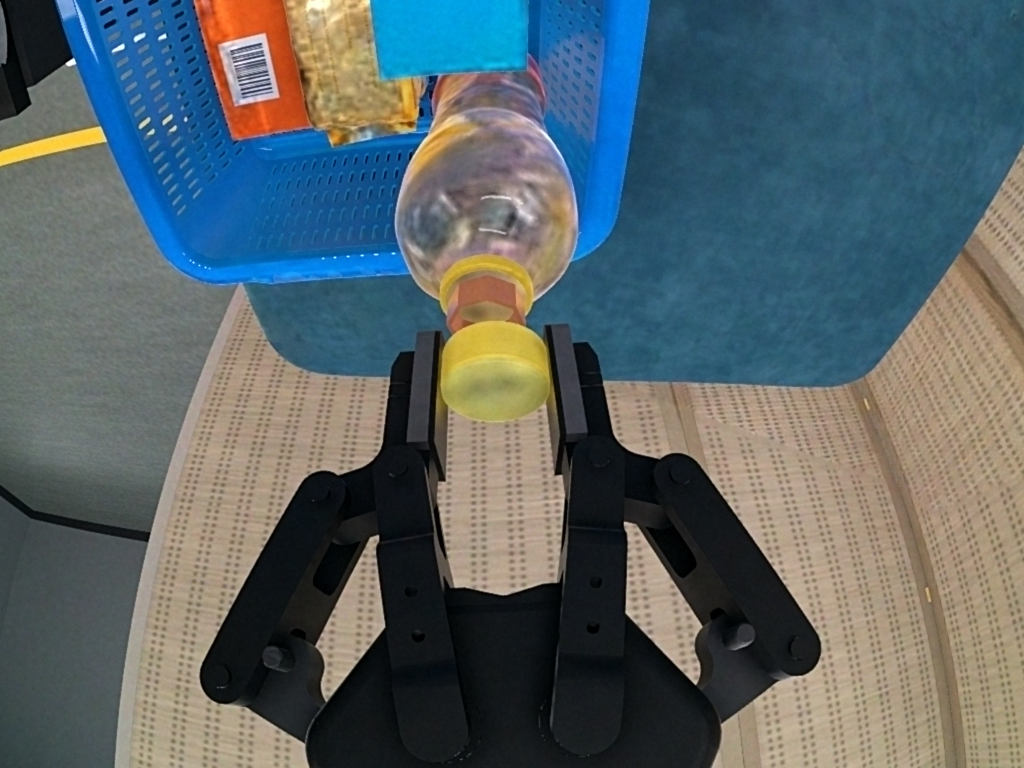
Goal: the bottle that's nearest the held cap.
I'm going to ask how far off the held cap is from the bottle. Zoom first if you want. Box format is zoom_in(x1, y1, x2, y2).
zoom_in(420, 230, 590, 400)
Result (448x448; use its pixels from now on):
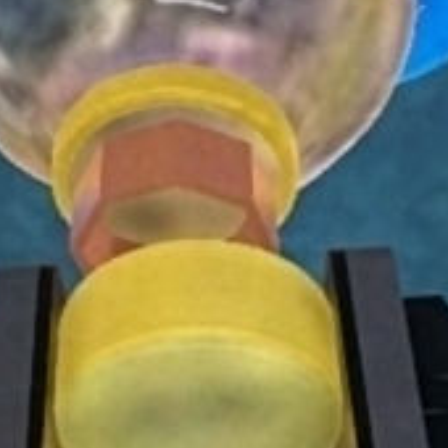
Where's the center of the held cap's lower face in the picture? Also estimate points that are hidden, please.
x=197, y=328
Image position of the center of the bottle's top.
x=174, y=252
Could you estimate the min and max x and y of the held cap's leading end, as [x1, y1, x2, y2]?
[60, 232, 334, 410]
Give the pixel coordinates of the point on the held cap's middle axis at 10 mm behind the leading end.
x=198, y=403
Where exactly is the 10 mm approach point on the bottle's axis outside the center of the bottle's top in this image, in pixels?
x=174, y=318
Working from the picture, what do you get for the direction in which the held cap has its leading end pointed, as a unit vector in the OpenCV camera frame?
[-0.03, -0.80, 0.60]
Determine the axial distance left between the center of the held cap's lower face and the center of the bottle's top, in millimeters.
14.6 mm
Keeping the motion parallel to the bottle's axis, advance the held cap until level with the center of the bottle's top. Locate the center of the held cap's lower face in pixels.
x=196, y=230
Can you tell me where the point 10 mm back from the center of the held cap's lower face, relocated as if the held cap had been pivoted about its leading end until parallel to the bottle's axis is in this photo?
x=198, y=403
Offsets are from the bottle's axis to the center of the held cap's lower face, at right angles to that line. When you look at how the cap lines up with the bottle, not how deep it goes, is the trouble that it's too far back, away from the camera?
No
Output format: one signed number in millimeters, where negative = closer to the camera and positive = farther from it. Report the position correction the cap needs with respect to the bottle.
3.6
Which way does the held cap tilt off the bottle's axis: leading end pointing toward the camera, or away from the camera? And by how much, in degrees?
0 degrees
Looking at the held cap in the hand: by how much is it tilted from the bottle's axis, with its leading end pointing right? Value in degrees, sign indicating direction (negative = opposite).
0
